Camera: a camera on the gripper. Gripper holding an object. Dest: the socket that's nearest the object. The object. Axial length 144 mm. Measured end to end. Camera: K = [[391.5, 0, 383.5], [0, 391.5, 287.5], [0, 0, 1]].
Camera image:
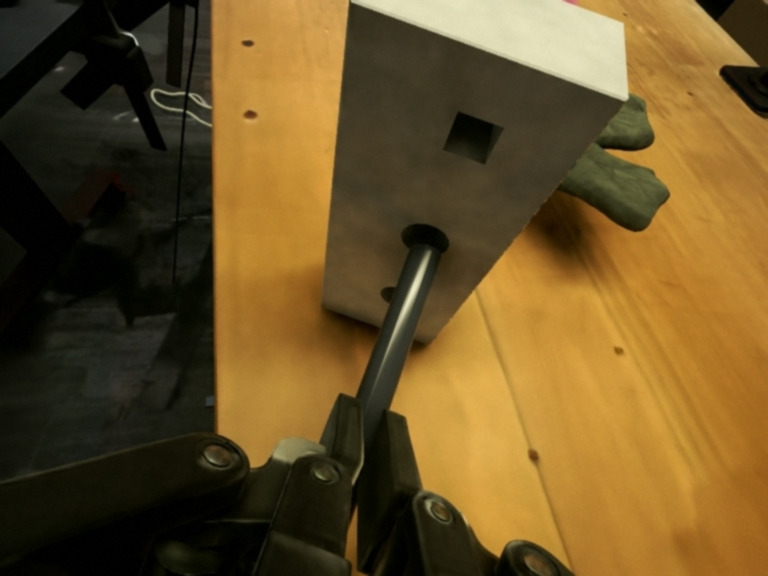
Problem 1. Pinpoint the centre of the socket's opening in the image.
(424, 240)

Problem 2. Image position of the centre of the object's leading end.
(427, 249)

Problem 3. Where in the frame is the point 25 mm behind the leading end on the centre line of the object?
(404, 315)

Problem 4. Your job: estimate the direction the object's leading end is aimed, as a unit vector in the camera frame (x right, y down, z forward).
[0.33, -0.90, 0.28]

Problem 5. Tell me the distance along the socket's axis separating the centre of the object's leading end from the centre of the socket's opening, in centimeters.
0.29

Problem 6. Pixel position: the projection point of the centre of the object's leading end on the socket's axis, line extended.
(422, 246)

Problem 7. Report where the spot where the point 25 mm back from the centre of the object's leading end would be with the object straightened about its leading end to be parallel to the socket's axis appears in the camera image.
(409, 309)

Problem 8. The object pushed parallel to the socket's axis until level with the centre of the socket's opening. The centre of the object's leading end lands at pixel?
(429, 242)

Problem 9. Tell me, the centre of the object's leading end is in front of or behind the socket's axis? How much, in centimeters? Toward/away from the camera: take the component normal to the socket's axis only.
0.07 cm behind

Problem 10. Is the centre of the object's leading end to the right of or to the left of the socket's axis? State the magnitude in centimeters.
0.16 cm right

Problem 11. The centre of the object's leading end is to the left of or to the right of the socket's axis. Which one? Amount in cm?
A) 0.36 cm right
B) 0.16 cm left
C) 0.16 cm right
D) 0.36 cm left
C

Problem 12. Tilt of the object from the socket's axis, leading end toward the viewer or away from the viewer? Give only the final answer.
toward

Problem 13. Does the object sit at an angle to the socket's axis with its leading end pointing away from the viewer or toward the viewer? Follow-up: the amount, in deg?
13.8° toward

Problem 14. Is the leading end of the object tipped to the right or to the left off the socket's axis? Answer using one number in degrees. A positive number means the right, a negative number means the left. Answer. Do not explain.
2.6

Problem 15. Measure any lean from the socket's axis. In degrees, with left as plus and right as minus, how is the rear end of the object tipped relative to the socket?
+2.6°
